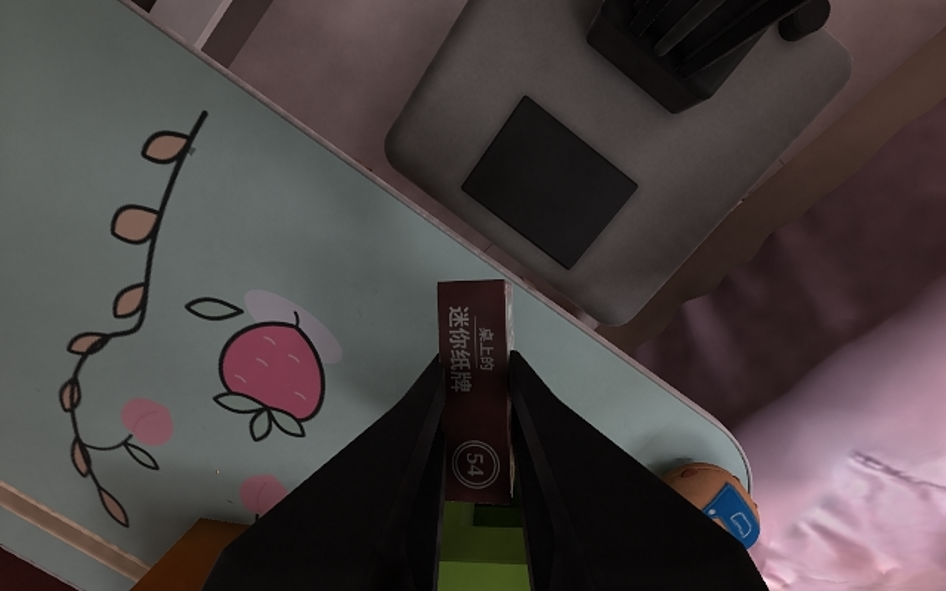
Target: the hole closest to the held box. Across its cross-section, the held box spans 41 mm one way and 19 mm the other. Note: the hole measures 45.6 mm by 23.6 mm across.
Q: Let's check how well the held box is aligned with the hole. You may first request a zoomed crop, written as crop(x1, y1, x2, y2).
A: crop(300, 181, 710, 591)
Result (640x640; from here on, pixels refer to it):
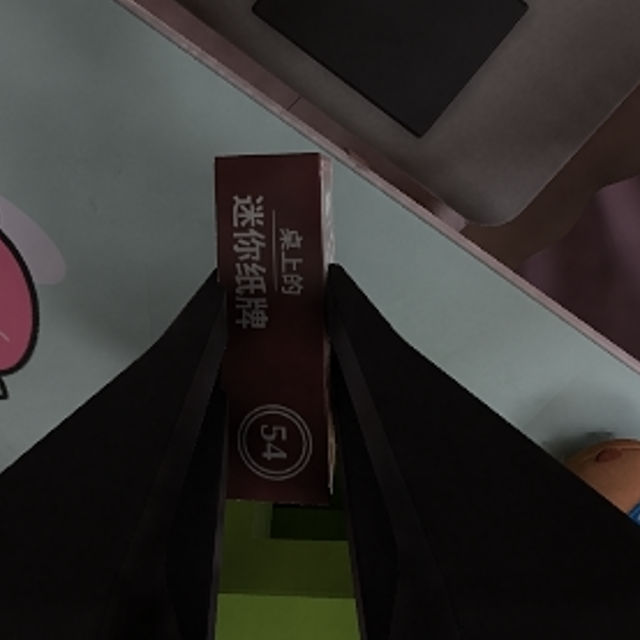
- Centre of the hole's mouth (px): x=303, y=467
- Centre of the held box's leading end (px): x=290, y=448
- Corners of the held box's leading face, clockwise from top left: x=262, y=407, x=339, y=409, x=330, y=507, x=223, y=501
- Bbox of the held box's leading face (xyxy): [223, 407, 339, 507]
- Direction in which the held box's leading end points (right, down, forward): [0.03, 1.00, 0.01]
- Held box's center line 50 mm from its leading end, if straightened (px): x=280, y=223
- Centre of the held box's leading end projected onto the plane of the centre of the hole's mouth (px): x=295, y=557
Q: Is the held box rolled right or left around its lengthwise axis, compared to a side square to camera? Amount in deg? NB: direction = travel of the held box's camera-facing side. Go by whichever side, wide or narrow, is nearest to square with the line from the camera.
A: Left, 7.8 degrees
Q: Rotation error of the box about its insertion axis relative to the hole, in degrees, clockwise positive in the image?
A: +3.8
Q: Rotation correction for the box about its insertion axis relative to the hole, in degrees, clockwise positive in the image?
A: -3.8
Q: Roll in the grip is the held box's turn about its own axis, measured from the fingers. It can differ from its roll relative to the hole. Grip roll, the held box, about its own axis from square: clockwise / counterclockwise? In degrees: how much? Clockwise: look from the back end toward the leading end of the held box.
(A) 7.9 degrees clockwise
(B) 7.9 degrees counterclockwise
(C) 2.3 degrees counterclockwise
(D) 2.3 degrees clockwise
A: A
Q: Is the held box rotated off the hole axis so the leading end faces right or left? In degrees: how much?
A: Left, 0.5 degrees
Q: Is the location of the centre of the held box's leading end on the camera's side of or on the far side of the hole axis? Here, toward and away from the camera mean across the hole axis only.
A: Camera's side
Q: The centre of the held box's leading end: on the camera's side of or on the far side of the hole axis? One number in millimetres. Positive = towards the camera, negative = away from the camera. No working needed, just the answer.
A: 27.3
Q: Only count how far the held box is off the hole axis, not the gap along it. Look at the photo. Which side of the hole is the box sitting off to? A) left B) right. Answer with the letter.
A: A
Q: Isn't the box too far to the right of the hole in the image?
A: No
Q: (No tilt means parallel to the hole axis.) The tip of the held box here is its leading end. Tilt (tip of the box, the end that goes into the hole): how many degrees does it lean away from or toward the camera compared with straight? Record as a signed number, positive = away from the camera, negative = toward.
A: -13.6°
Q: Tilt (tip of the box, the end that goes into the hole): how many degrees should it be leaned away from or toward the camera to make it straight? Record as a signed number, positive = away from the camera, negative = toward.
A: 13.6°
